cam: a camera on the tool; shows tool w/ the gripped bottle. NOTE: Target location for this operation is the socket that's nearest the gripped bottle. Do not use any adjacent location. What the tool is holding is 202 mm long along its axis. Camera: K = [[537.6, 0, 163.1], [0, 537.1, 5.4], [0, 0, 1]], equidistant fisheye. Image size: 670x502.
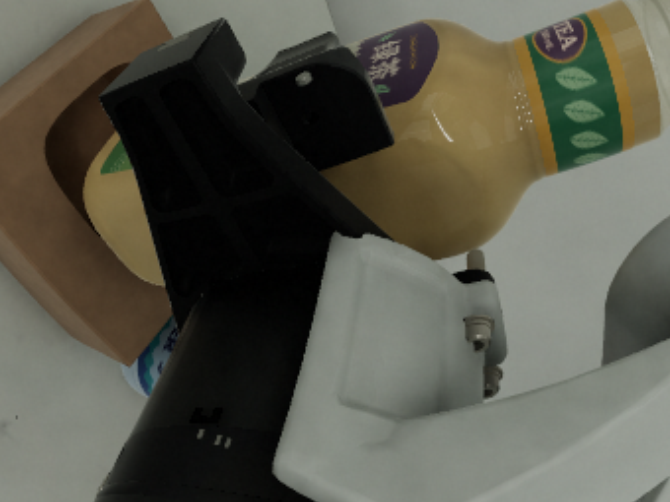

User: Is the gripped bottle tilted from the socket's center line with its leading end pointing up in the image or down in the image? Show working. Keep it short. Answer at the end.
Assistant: Leading end at [143, 198]
50 mm back along its center line: [248, 180]
If it were straight, that would be at [235, 207]
The difference has a component of 26.6 px up in the image
At about 2.85 px/mm, that's 26.6 / 2.85 = 9.3 mm
Its back end leans asin(9.3 / 50) = 11° that way, so its leading end points down in the image
Final answer: down

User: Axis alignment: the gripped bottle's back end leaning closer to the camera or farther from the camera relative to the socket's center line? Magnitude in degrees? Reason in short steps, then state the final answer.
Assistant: If it were straight, the gripped bottle would be seen about 38° from end-on
It's seen about 48° from end-on
Its back end leans 48 - 38 = 10° farther from the camera, so its leading end points closer to the camera
Final answer: farther, 10 degrees

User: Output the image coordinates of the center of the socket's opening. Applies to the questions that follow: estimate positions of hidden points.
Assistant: [128, 154]

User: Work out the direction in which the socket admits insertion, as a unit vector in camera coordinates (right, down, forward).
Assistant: [-0.65, 0.20, 0.74]

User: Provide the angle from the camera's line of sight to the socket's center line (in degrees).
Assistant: 37 degrees

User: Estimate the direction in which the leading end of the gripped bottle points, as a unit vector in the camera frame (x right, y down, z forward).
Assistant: [-0.76, 0.33, 0.56]

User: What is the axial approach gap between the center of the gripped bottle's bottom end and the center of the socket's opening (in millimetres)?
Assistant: 9.4 mm

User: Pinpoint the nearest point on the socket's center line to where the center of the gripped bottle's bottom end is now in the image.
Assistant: [142, 154]

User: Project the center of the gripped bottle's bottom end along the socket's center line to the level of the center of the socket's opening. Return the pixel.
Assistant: [129, 196]
